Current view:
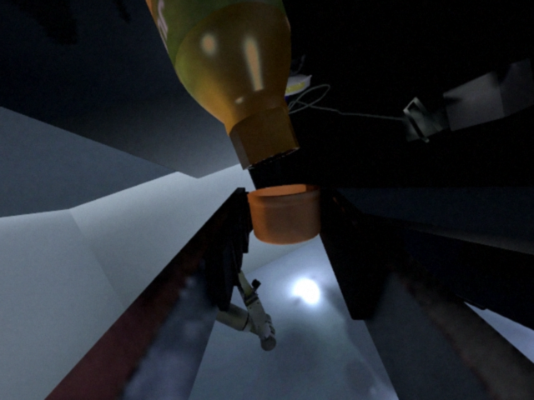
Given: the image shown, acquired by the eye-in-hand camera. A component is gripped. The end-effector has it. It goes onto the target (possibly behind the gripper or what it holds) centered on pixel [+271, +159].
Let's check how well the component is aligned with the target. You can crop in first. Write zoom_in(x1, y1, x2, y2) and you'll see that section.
zoom_in(230, 100, 360, 230)
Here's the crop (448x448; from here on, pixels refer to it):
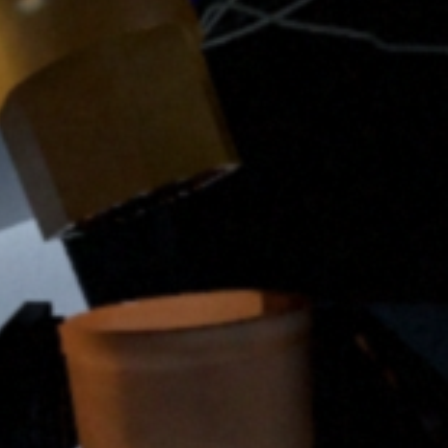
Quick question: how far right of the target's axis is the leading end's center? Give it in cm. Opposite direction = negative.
0.00
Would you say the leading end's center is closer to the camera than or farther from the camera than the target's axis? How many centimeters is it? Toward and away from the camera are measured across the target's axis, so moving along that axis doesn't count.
Hard to tell from this view: somewhere between 1.60 cm closer and 0.50 cm farther. A closer look or another angle would help.
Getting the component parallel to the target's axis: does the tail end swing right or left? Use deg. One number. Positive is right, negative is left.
+14
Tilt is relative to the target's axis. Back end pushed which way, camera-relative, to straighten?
Toward the camera.
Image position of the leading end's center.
[181, 309]
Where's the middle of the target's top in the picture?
[142, 204]
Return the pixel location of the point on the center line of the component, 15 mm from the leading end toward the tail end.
[192, 422]
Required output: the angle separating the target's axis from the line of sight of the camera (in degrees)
86°
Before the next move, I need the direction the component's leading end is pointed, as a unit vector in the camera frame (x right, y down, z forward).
[-0.11, -0.98, -0.19]
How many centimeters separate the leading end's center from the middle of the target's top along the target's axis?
1.38 cm
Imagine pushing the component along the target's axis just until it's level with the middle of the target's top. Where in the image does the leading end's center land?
[142, 204]
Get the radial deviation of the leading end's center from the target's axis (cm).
0.02 cm
